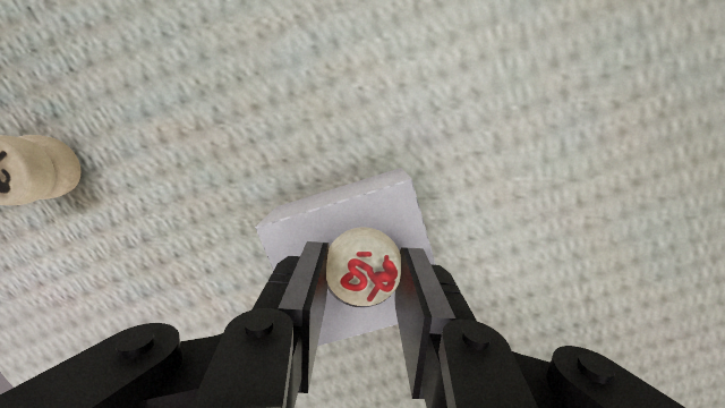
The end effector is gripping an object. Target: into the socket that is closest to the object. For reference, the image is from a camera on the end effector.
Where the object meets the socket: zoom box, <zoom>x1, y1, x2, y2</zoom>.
<zoom>240, 140, 440, 340</zoom>
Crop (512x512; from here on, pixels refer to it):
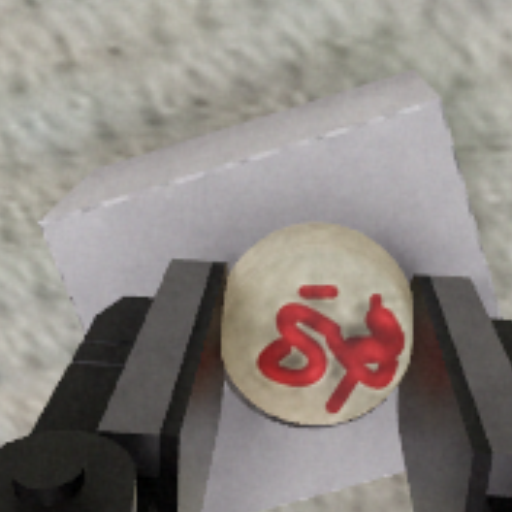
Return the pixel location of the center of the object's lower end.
(316, 304)
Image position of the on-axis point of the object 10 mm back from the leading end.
(316, 338)
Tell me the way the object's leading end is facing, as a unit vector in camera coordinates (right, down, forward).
[0.00, -0.24, 0.97]
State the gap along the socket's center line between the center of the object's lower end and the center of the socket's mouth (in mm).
2 mm
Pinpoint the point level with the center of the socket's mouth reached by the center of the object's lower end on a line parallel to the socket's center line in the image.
(316, 299)
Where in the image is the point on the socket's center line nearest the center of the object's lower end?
(312, 345)
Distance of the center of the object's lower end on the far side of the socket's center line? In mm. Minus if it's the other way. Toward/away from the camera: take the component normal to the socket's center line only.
-6
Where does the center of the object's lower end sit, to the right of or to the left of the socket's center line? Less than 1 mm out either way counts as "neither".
neither
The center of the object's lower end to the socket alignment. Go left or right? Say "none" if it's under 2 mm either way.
none
